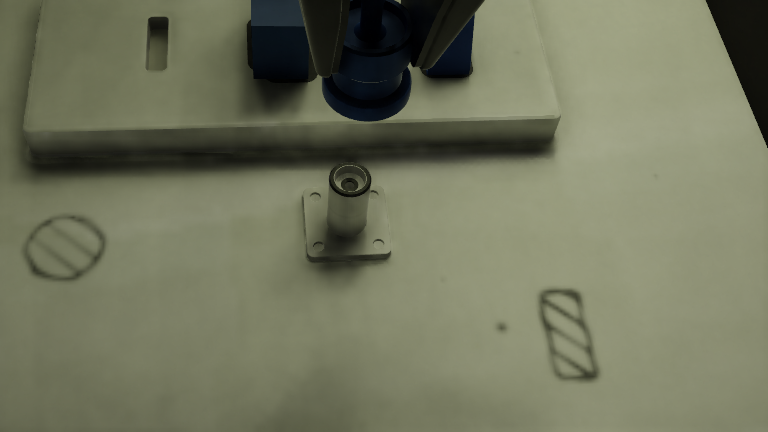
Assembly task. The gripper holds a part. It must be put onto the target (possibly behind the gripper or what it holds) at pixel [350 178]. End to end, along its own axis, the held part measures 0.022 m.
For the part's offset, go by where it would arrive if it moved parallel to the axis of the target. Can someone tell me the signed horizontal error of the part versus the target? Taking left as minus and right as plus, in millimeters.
+1.4 mm

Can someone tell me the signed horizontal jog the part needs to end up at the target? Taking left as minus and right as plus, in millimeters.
-1.4 mm

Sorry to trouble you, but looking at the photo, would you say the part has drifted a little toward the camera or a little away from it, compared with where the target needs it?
toward

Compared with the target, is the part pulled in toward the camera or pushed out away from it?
Pulled in

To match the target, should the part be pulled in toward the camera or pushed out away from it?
Pushed out
